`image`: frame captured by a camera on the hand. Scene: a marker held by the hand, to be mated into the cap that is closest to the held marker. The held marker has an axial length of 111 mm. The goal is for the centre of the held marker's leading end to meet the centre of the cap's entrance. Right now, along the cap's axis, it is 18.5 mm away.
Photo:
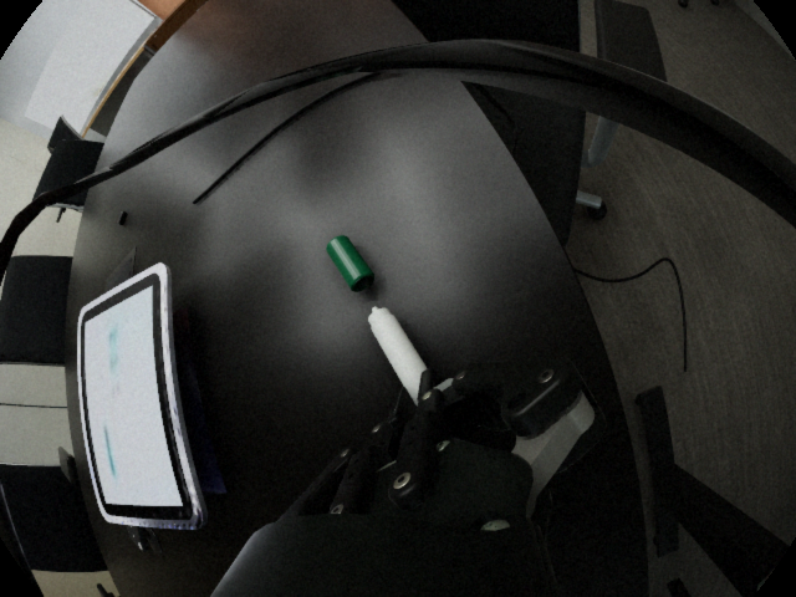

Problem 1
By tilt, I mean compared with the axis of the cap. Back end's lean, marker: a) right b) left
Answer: b

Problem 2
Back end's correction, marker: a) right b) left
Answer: a

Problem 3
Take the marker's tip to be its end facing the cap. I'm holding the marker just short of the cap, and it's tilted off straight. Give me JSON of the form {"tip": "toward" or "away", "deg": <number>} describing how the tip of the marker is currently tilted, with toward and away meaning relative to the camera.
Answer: {"tip": "away", "deg": 7.0}

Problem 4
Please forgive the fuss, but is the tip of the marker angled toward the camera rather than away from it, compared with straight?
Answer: No
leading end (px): [373, 307]
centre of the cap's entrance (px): [363, 283]
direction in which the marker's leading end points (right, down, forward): [-0.48, -0.74, 0.48]
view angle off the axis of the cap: 62.8°
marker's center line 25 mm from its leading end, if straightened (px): [394, 338]
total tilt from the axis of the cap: 7.7°
